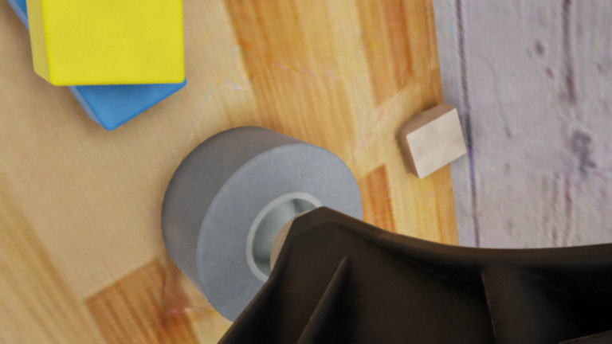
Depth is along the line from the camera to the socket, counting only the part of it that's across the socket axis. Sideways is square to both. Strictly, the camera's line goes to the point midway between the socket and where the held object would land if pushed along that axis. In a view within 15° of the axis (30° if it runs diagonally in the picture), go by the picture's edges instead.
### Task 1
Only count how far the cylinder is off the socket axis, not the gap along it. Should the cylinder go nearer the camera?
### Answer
No
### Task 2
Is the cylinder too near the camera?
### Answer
Yes
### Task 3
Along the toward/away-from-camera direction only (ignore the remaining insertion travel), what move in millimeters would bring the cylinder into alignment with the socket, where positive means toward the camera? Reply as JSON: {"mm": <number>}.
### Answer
{"mm": -6.3}
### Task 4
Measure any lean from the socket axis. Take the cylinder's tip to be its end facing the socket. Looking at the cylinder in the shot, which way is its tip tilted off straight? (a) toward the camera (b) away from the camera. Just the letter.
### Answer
b
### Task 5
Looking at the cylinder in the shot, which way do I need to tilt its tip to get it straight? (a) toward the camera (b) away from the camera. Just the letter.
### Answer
a
